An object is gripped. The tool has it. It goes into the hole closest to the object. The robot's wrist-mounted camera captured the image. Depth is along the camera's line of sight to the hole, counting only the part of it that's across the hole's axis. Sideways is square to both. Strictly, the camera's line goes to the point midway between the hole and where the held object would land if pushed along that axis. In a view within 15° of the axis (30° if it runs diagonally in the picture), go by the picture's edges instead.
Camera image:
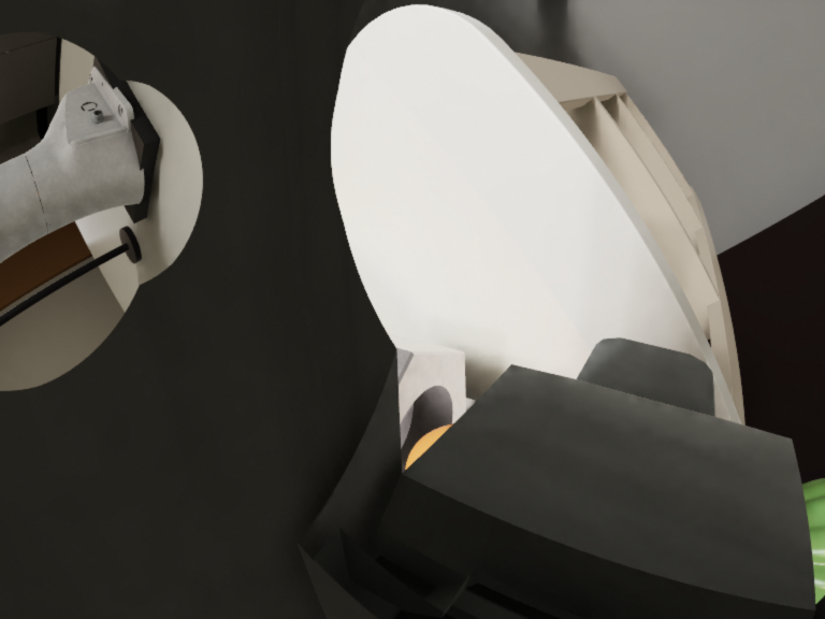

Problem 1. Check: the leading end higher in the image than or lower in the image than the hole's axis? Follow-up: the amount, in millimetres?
3.5 mm lower

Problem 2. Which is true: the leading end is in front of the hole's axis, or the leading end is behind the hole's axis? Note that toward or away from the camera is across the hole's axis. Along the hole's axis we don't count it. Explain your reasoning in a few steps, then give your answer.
Leading end at (412, 457), hole at (423, 444)
Gap along the axis ≈ 4.7 mm
Pushed straight in, it lands at (393, 449)
Its miss has a component of 25.5 px toward the viewer
Scale that way ≈ 1.99 px/mm
Offset = 25.5 / 1.99 = 12.8 mm
So: in front

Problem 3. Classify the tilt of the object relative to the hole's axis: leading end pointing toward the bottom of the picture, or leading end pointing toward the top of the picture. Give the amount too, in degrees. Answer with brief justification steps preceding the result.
Leading end at (412, 457)
10 mm back along its center line: (457, 474)
If it were straight, that would be at (456, 474)
The difference has a component of 0.2 px toward the top of the picture
At about 5.15 px/mm, that's 0.2 / 5.15 = 0.0 mm
Its tail end leans asin(0.0 / 10) = 0° that way
So: 0 deg

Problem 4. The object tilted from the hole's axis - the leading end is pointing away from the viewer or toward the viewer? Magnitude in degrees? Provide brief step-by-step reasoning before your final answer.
If it were straight, the object would be seen about 65° from end-on
It's seen about 66° from end-on
Its tail end leans 66 - 65 = 1° away from the viewer, so its leading end points toward the viewer
So: 1 deg toward
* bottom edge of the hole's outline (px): (400, 500)
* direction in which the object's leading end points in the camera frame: [-0.85, -0.17, 0.51]
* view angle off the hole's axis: 66 deg
